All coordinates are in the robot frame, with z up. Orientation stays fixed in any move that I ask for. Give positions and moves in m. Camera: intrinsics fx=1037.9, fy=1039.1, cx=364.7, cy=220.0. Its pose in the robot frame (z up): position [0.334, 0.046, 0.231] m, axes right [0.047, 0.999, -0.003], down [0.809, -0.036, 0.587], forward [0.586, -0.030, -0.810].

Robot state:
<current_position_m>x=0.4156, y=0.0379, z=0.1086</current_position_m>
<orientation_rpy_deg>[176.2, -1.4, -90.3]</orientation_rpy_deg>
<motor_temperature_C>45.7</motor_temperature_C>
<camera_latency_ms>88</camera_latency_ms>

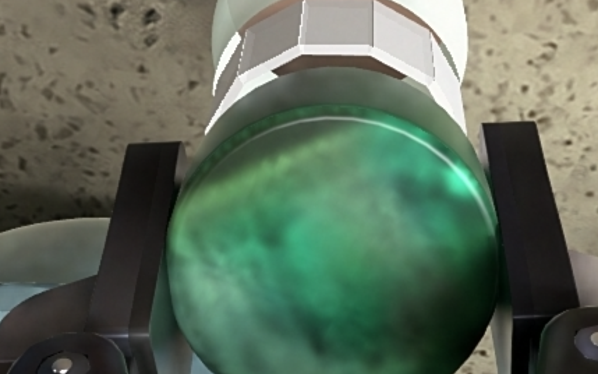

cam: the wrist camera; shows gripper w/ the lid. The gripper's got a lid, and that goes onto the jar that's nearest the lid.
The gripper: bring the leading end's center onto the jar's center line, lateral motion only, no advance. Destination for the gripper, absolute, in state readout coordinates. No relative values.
x=0.4109, y=0.0381, z=0.1086

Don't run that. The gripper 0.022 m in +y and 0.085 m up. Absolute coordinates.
x=0.4156, y=0.0599, z=0.1936
